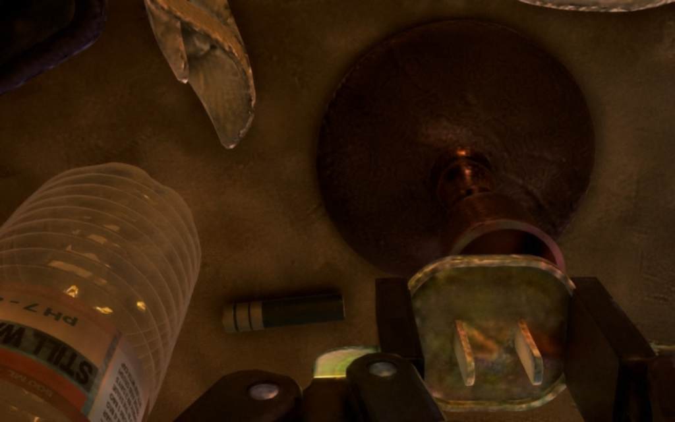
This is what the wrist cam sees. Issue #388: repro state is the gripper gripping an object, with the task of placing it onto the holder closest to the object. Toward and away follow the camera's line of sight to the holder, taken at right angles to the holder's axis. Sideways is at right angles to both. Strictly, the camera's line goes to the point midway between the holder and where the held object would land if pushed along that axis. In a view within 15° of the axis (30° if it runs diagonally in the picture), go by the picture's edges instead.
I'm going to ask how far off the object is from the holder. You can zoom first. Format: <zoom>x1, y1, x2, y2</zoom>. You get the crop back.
<zoom>220, 32, 610, 422</zoom>
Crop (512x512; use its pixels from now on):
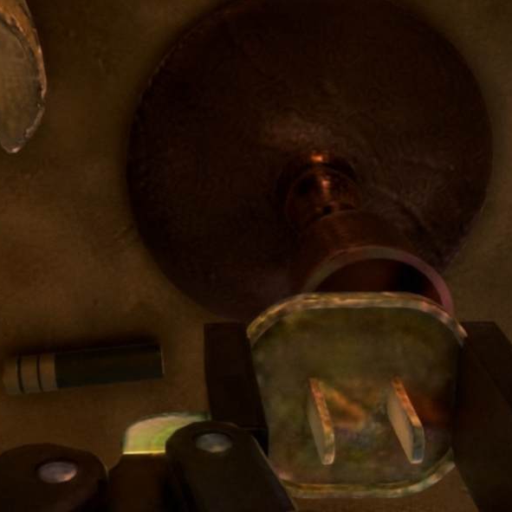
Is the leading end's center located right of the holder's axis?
no
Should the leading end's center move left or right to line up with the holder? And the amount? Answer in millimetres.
right, 7.7 mm
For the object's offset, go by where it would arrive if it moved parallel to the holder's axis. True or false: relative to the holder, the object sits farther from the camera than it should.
False
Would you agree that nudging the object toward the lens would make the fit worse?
Yes
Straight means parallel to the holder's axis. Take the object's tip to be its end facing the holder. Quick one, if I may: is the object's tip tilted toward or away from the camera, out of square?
Away
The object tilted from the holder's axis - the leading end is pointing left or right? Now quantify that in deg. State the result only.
left, 1°
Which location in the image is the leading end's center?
(350, 392)
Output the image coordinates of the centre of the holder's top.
(373, 323)
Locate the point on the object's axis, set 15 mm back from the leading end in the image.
(368, 437)
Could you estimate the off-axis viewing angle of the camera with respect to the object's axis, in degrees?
27°
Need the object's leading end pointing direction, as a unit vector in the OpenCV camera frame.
[0.00, -0.30, 0.96]
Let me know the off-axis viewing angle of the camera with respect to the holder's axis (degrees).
29°
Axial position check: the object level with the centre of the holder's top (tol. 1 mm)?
no
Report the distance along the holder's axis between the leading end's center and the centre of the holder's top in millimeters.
28.0 mm
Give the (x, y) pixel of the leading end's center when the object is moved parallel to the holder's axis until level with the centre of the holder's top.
(323, 314)
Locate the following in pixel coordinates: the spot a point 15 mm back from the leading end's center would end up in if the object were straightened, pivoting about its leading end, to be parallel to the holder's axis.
(368, 444)
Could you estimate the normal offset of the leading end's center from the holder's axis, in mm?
9.4 mm
